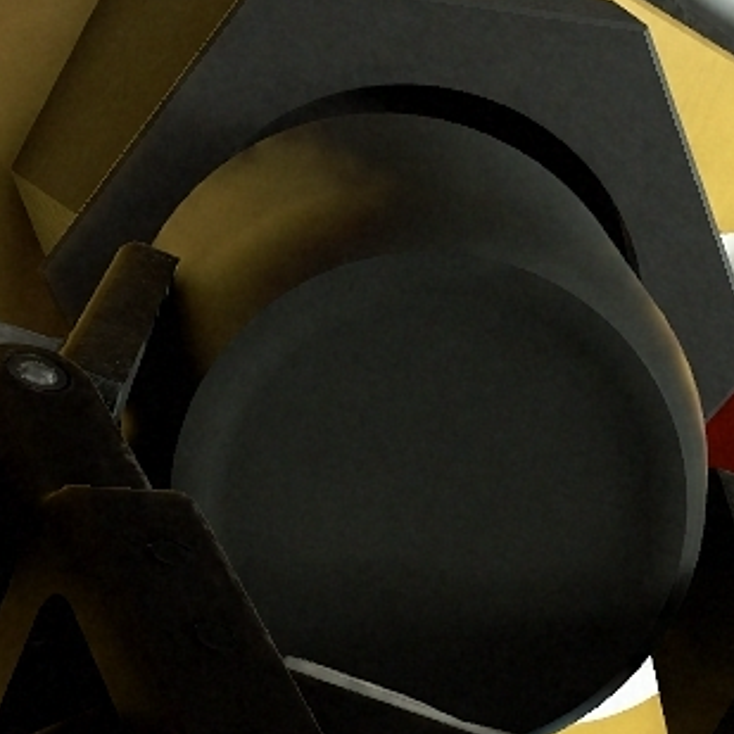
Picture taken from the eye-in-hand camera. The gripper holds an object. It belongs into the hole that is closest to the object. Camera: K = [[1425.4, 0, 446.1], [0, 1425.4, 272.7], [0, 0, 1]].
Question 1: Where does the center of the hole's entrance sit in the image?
(409, 317)
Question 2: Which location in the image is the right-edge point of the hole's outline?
(646, 301)
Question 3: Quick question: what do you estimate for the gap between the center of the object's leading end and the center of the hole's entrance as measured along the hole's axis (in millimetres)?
28.1 mm
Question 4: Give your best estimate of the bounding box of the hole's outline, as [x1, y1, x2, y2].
[169, 85, 641, 527]
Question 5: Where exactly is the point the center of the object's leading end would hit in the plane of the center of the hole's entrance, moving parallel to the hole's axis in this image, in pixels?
(386, 314)
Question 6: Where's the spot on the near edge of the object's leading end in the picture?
(368, 108)
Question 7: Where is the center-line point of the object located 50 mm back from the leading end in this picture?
(414, 455)
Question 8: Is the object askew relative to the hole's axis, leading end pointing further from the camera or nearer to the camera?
Further
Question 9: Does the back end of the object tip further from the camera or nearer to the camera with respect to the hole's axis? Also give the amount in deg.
Nearer, 10.5°
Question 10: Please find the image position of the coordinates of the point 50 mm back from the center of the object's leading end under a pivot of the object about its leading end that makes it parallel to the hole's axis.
(395, 529)
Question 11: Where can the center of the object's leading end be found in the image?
(388, 375)
